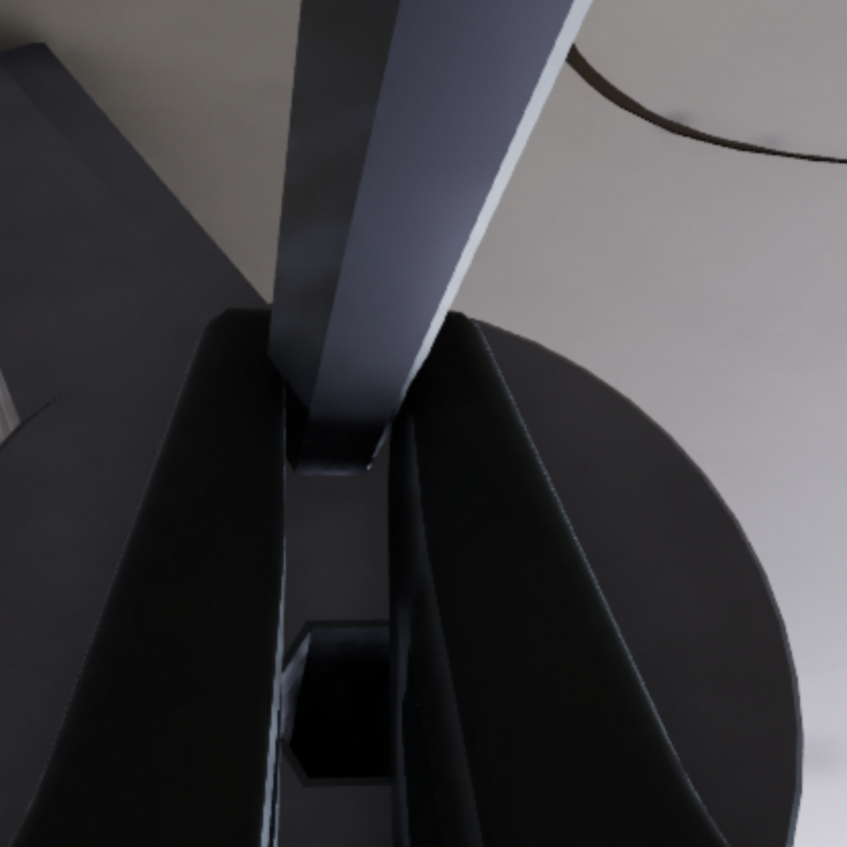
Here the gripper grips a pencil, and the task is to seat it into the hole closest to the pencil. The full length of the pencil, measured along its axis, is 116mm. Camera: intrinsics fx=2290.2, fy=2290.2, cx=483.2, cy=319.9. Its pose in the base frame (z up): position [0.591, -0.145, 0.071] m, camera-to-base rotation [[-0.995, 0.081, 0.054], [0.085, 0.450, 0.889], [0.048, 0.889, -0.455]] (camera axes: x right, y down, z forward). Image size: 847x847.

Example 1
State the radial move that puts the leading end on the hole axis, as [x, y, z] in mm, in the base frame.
[-3.4, 0.7, 6.2]
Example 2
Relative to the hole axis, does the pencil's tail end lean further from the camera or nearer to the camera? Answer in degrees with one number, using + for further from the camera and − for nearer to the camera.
-16
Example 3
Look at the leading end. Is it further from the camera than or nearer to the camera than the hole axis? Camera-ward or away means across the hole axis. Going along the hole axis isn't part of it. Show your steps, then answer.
Leading end at [330, 417], hole at [356, 701]
Gap along the axis ≈ 27.8 mm
Pushed straight in, it lands at [298, 605]
Its miss has a component of 82.1 px further from the camera
Scale that way ≈ 15.53 px/mm
Offset = 82.1 / 15.53 = 5.3 mm
Final answer: Further
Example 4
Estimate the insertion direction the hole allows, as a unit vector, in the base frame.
[0.21, 0.98, 0.00]
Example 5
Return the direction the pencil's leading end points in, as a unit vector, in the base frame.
[0.18, 0.95, -0.27]
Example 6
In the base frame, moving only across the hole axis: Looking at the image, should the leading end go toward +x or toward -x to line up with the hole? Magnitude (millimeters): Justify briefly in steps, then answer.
Move to the right ≈ 4.7 mm, along [-0.95, 0.21, 0.21]
Move further from the camera ≈ -5.3 mm, along [-0.21, 0.05, -0.98]
x: 4.7 × -0.95 + -5.3 × -0.21 = -3.4 mm
Final answer: 3.4 mm -x
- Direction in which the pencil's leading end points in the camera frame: [-0.11, 0.20, 0.97]
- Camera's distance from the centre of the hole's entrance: 14.2 cm
